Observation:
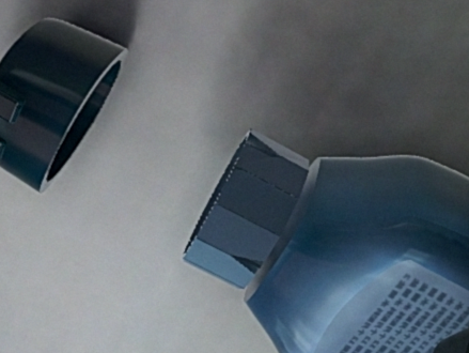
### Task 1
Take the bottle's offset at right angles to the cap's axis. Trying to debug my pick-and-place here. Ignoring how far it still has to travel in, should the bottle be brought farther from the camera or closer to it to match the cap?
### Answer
Farther
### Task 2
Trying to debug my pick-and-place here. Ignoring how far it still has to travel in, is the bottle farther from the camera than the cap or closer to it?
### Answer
Closer
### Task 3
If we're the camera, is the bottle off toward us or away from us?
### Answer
toward us
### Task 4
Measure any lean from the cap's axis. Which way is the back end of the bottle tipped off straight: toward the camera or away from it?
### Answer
The back end is tipped toward the camera.
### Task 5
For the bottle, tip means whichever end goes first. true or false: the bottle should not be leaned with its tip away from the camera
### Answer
true
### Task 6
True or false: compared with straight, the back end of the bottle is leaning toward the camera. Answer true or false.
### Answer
true
